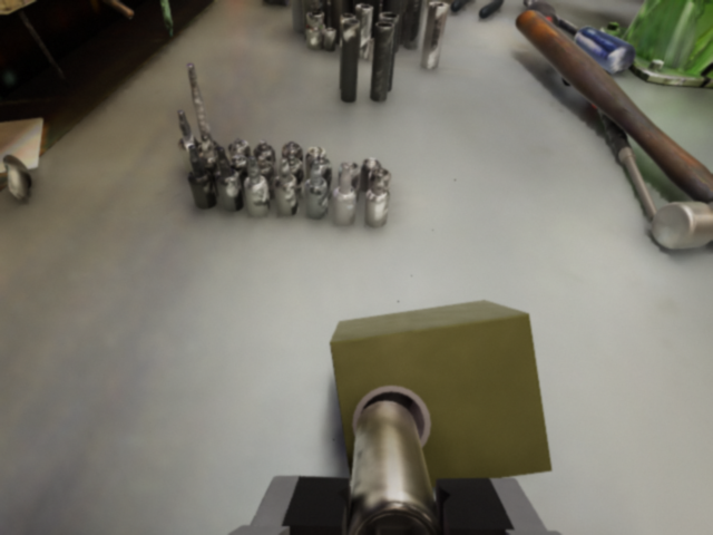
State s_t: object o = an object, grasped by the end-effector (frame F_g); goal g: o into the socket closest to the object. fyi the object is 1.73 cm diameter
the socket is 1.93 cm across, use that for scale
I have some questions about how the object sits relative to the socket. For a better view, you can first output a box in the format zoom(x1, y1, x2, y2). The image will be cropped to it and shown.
zoom(280, 295, 520, 535)
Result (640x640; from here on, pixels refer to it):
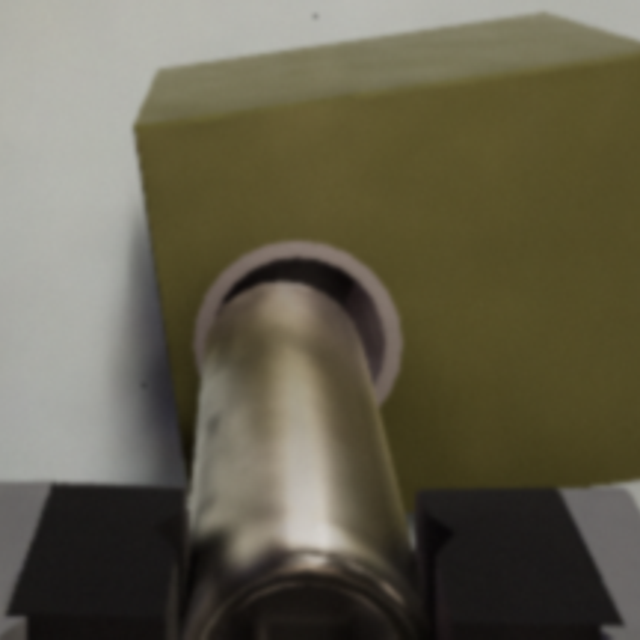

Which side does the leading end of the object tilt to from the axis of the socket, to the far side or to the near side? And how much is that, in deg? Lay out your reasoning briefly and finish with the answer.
Leading end at (282, 356)
30 mm back along its center line: (294, 512)
If it were straight, that would be at (302, 503)
The difference has a component of 8.3 px to the far side
At about 12.21 px/mm, that's 8.3 / 12.21 = 0.7 mm
Its tail end leans asin(0.7 / 30) = 1° that way, so its leading end points to the near side
So: 1° to the near side

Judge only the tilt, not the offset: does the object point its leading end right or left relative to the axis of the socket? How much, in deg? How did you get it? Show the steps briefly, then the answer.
Leading end at (282, 356)
30 mm back along its center line: (294, 512)
If it were straight, that would be at (302, 503)
The difference has a component of 8.9 px left
At about 12.2 px/mm, that's 8.9 / 12.2 = 0.7 mm
Its tail end leans asin(0.7 / 30) = 1° that way, so its leading end points right
So: 1° right

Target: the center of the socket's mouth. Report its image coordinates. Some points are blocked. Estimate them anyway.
(297, 343)

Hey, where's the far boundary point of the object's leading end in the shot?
(294, 433)

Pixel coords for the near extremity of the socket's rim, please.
(284, 256)

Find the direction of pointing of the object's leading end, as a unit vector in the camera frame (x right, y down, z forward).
[0.04, -0.04, 1.00]

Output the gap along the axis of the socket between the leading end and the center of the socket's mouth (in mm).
1.8

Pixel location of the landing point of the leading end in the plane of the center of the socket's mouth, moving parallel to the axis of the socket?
(281, 349)
